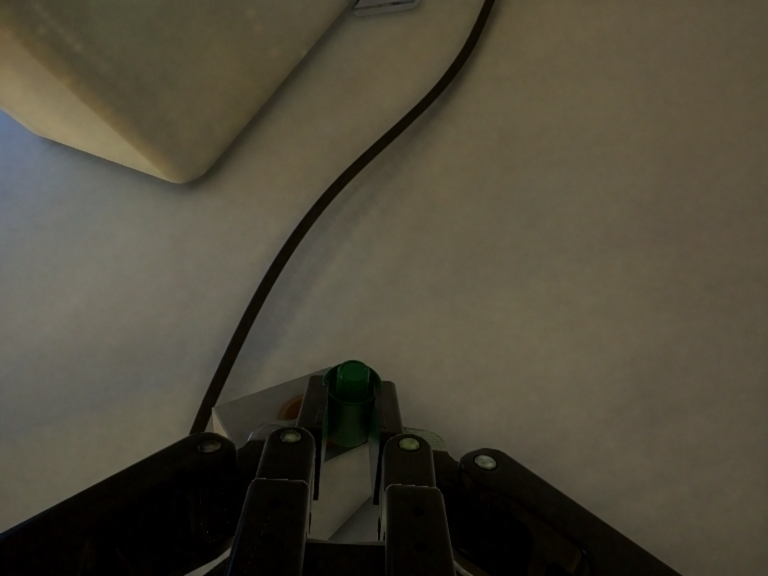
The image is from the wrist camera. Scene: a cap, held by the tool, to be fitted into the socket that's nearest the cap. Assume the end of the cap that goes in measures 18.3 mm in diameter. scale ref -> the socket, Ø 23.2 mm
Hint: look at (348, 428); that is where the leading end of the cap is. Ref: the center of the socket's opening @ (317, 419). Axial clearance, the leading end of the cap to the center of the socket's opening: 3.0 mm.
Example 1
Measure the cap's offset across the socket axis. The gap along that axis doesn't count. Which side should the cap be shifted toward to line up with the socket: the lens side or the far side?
the far side
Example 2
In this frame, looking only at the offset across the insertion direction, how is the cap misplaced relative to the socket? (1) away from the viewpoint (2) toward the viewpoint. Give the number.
2
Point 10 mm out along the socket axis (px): (318, 397)
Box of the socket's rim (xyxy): [283, 396, 349, 444]
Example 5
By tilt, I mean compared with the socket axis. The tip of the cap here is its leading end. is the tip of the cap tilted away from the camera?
yes
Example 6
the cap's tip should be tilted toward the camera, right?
yes
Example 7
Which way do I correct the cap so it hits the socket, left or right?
left
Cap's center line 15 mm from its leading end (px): (351, 398)
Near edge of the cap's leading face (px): (347, 447)
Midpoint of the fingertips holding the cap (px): (350, 403)
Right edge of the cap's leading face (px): (371, 429)
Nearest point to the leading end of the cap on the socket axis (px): (317, 412)
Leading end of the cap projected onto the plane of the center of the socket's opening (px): (347, 434)
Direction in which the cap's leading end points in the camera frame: [-0.10, 0.81, 0.57]
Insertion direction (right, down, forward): [-0.11, 0.85, 0.51]
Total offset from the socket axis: 12.7 mm
